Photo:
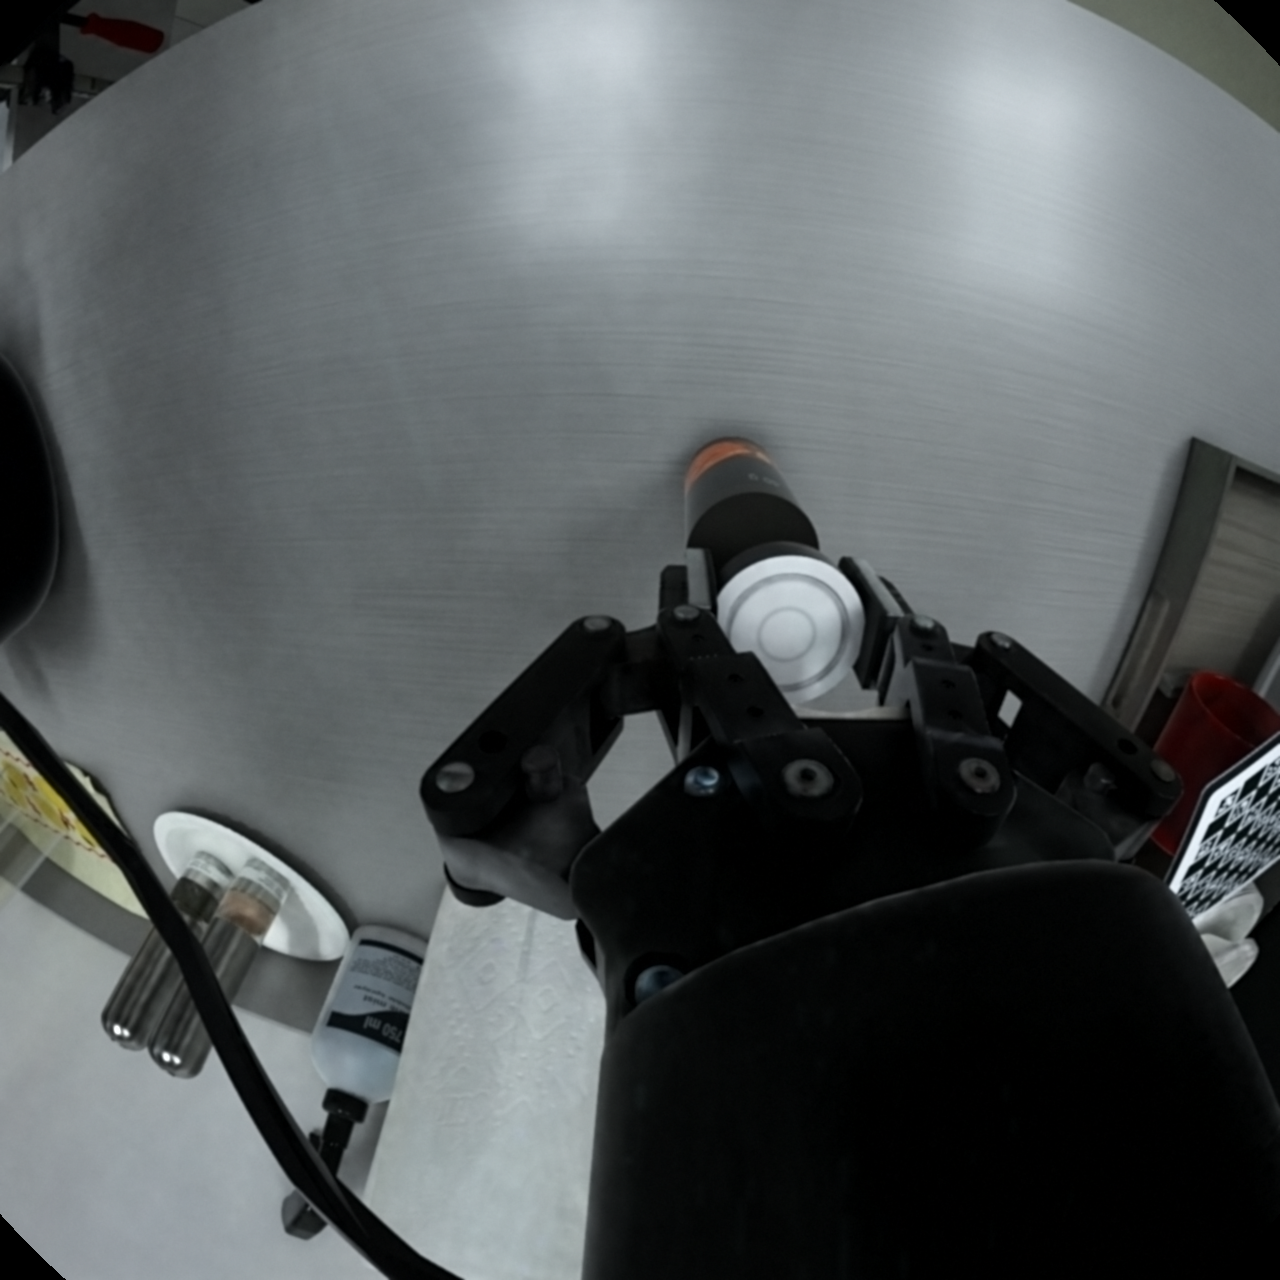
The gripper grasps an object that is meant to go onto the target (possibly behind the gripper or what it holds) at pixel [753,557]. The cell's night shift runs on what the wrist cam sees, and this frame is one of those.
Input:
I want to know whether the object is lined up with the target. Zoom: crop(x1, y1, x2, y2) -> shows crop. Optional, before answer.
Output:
crop(610, 470, 900, 760)
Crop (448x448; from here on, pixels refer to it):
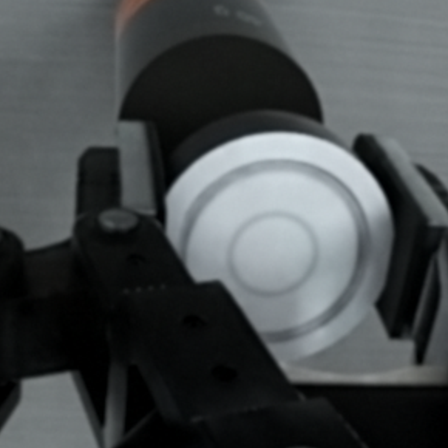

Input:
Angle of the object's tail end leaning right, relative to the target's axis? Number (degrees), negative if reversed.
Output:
3

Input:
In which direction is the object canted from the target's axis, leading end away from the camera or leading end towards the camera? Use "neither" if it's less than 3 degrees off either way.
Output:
Away

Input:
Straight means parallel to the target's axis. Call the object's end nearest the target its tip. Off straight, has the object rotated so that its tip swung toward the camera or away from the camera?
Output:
Away from the camera

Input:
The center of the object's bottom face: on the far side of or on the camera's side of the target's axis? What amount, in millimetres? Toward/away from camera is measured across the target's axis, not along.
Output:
7.5 mm to the far side

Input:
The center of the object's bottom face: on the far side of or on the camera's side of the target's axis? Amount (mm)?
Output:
7.5 mm to the far side

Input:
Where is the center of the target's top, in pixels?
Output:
[221, 135]

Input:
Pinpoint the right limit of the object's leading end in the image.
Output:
[371, 191]

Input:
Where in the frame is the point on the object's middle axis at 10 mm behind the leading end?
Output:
[270, 248]

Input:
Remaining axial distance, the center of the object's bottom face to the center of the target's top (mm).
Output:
24.1 mm

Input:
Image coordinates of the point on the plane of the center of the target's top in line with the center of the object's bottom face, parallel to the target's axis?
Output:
[243, 165]

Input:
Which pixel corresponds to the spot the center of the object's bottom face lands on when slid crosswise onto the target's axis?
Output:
[236, 190]

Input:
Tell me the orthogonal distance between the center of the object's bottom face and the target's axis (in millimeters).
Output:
8.0
